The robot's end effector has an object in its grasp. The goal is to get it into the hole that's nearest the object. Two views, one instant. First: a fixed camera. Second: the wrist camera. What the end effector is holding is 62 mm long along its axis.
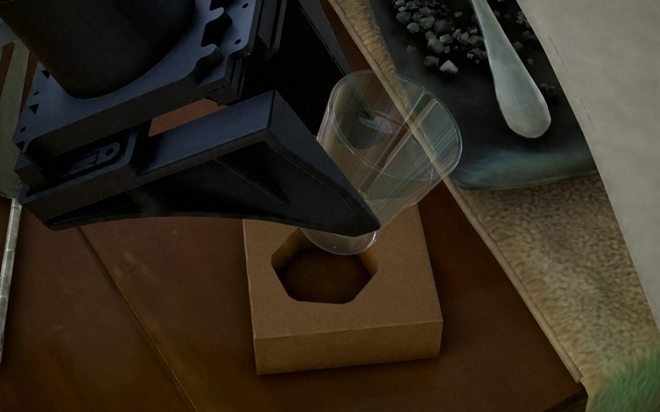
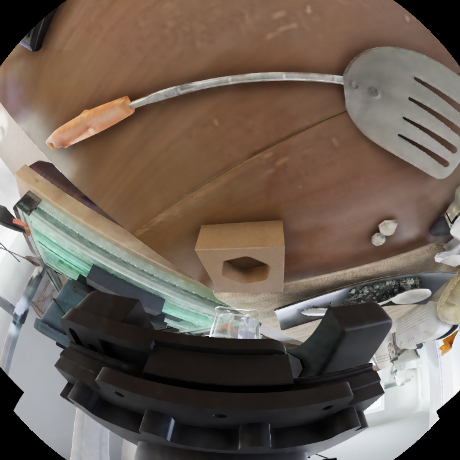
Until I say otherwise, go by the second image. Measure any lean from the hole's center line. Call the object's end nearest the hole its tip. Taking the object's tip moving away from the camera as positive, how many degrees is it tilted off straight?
-22°

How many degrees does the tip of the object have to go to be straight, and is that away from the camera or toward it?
22°, away from the camera

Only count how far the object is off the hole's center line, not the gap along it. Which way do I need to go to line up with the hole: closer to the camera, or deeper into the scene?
Closer to the camera.

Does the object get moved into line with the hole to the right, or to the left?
right
